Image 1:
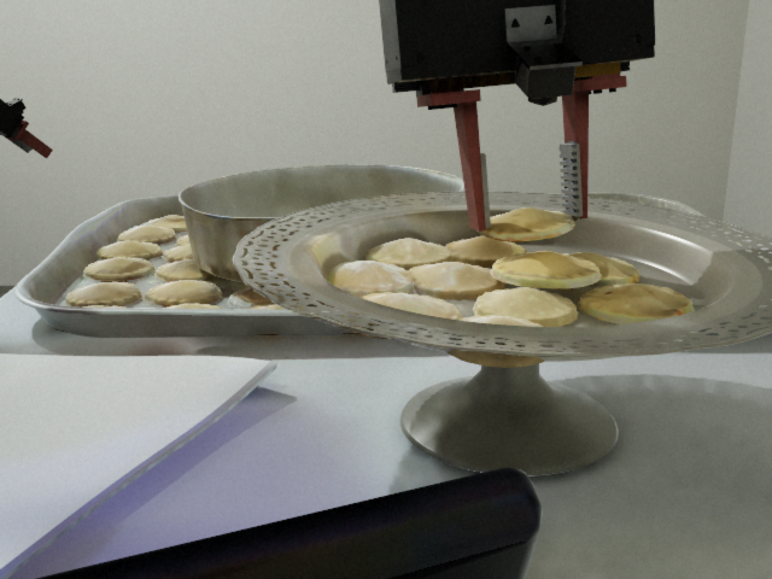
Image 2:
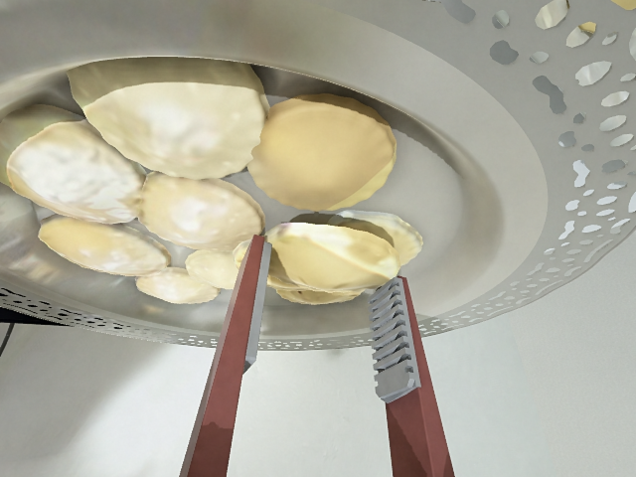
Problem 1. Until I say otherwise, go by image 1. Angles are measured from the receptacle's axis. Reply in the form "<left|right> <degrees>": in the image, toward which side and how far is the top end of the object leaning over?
left 4
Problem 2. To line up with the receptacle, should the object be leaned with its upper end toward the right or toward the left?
Its upper end should be leaned toward the right.
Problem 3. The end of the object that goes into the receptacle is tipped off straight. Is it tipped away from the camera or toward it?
away
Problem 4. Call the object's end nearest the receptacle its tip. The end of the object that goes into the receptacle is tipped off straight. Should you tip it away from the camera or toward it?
toward
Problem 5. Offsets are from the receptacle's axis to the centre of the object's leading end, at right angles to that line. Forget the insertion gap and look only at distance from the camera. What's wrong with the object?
Too far from the camera.
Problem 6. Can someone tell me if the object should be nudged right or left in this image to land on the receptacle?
It should be nudged left.
